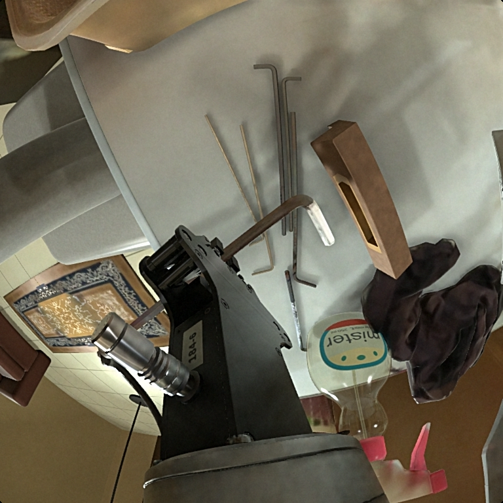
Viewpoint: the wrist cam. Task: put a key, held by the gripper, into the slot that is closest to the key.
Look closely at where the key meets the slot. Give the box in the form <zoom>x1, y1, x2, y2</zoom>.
<zoom>210, 130, 400, 320</zoom>
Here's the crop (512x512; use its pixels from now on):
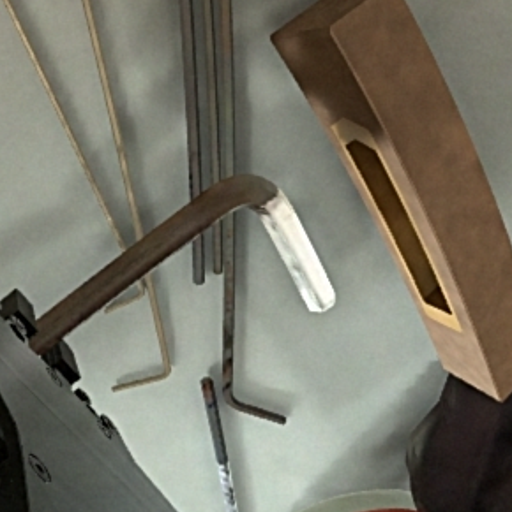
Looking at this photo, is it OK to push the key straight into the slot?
Not yet. Swing the key's back end 3 deg toward the bottom of the picture and 6 deg to the near side, pivoting on its leading end. Shift the key 17.6 mm toward the bottom of the picture and 20.7 mm to the near side. Then push it straight in.
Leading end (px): [303, 225]
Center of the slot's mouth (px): [401, 230]
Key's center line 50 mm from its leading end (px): [155, 337]
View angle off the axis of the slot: 65 deg
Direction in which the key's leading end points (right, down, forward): [0.79, -0.60, -0.11]
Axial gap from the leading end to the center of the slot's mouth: 12.1 mm
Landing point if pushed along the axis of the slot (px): [334, 199]
